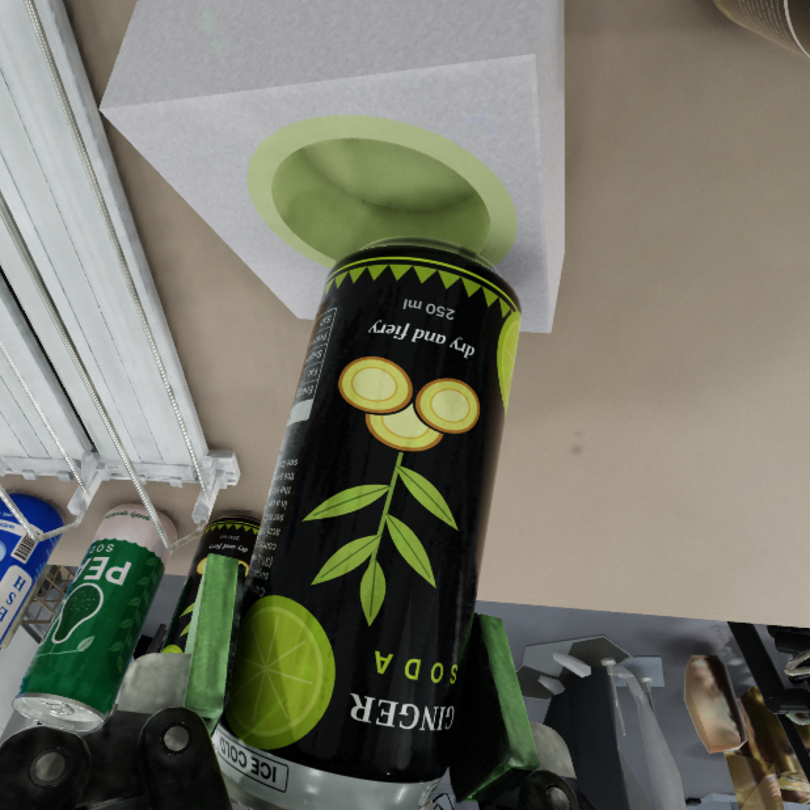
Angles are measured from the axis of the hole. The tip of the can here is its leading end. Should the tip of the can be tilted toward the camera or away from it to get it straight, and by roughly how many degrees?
Toward the camera, 4°
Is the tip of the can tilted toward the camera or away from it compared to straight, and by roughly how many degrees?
Away from the camera, 4°
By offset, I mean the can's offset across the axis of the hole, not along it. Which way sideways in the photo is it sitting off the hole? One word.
right
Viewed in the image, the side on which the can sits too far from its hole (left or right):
Right
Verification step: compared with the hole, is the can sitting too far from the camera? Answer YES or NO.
YES
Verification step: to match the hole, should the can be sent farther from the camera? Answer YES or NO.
NO
